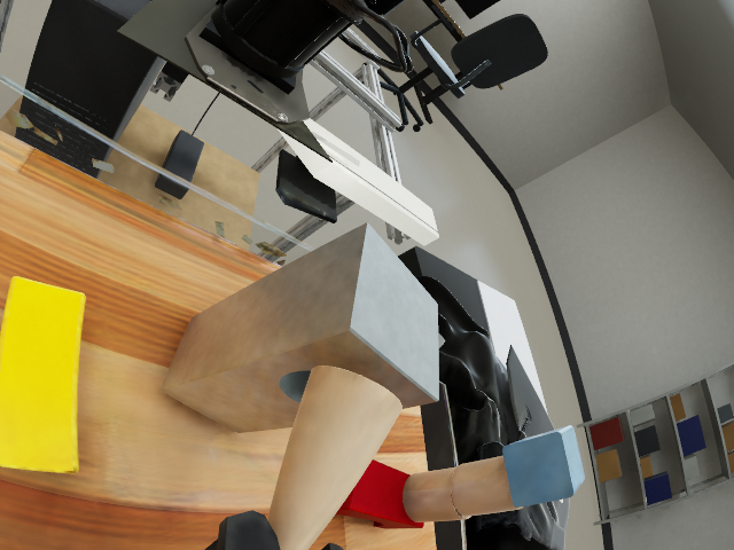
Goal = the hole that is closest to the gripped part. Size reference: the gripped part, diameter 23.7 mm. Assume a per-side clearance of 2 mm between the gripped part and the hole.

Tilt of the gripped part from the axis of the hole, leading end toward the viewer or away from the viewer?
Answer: Toward

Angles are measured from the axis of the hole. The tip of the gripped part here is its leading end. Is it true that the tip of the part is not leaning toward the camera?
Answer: No

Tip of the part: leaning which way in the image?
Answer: Right

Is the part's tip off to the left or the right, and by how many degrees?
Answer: The right, 15°

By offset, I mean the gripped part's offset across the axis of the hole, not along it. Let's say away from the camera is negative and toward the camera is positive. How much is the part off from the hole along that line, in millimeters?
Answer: +22.9 mm

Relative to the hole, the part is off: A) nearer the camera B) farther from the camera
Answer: A
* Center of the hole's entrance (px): (323, 393)
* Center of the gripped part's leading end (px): (356, 391)
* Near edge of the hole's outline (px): (325, 372)
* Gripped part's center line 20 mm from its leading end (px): (321, 466)
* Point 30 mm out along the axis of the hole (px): (306, 488)
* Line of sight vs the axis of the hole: 65°
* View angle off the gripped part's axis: 72°
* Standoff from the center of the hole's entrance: 8.6 mm
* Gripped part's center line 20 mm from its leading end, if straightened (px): (345, 470)
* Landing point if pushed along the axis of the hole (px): (360, 361)
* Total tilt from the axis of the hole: 17°
